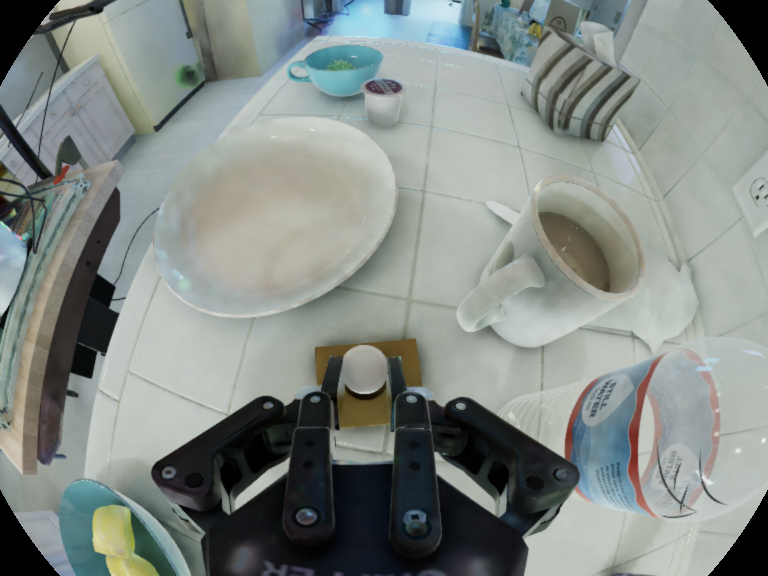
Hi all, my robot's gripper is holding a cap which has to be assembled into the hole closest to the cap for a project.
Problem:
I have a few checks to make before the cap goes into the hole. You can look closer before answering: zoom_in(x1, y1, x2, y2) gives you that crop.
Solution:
zoom_in(310, 330, 410, 430)
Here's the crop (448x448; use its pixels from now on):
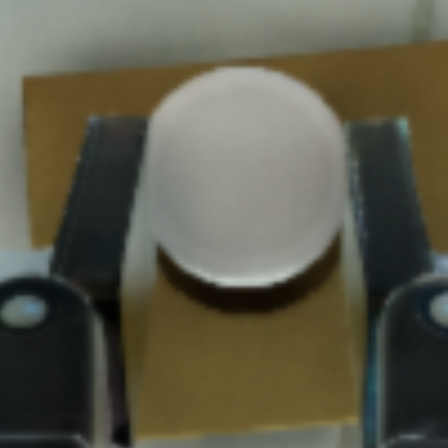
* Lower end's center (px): (244, 183)
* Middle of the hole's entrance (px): (245, 208)
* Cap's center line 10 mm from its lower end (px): (244, 174)
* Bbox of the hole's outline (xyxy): [139, 104, 352, 313]
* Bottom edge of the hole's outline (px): (244, 314)
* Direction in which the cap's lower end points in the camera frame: [-0.06, 0.37, 0.93]

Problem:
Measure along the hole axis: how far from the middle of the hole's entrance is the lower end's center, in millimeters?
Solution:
Hard to tell from nearly end-on: roughly 24 to 44 mm. A look from the side would help.
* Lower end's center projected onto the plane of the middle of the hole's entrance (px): (248, 211)

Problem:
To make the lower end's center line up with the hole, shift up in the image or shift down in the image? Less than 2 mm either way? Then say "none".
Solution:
none

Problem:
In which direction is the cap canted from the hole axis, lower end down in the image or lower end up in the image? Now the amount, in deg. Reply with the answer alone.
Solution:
Up, 3°
